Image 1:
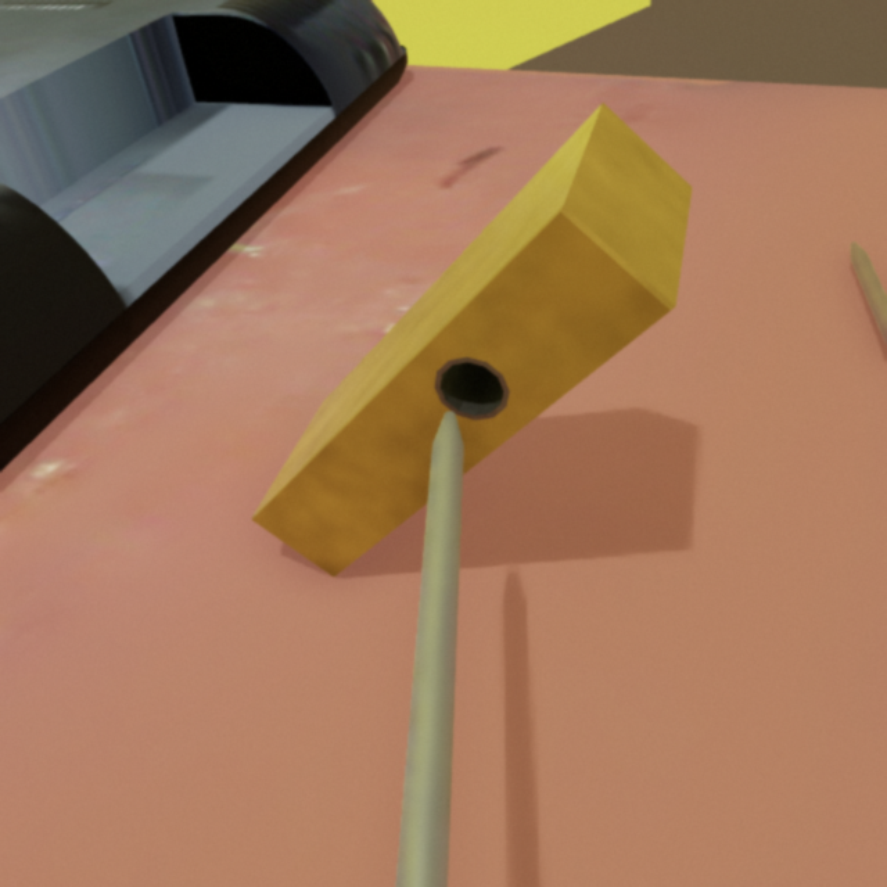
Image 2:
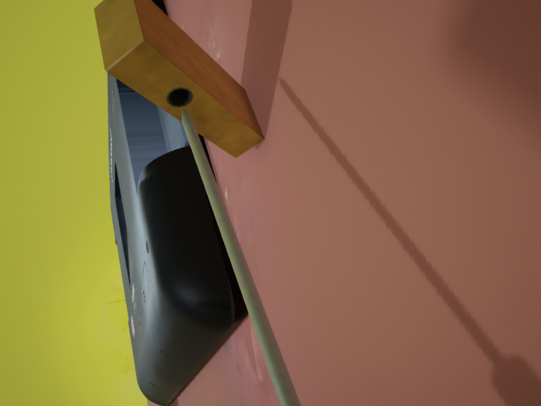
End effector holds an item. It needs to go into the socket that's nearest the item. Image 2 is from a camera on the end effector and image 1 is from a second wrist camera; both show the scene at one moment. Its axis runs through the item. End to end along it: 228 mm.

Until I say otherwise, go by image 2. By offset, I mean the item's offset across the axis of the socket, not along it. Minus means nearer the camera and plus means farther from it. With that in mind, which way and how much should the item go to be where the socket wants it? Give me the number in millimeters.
-2 mm
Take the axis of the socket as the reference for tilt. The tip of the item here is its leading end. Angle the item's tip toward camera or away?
toward
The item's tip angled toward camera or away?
away
